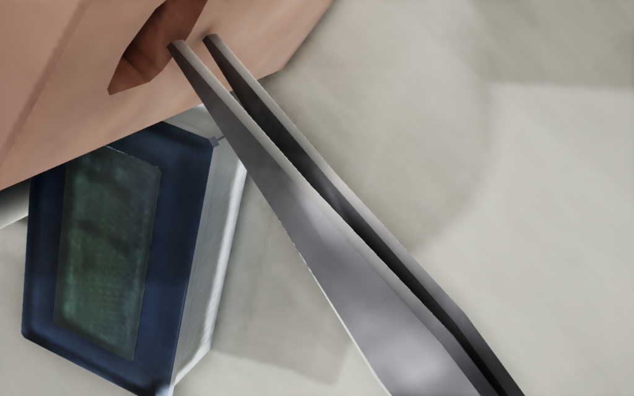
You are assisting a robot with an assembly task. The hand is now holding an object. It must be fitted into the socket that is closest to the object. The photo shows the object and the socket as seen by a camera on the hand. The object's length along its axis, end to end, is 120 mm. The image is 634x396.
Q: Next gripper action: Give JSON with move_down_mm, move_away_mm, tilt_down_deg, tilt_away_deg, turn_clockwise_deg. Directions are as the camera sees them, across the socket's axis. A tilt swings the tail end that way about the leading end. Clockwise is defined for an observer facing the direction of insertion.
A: {"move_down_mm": 2.3, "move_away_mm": -5.1, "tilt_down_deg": -10, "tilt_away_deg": -1, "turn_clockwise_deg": 0}
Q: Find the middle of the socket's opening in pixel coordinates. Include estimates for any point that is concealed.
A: [158, 43]
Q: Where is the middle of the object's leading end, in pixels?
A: [192, 39]
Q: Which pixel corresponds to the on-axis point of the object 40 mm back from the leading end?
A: [444, 380]
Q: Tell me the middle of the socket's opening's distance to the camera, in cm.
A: 6.6 cm
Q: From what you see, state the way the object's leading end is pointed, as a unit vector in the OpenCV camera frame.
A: [-0.59, -0.80, 0.02]
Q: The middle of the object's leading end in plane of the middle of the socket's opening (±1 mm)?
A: yes
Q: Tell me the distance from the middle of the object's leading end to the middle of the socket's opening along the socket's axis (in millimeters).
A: 0.3 mm
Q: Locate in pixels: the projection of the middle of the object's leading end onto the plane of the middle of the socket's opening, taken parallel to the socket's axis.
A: [190, 37]
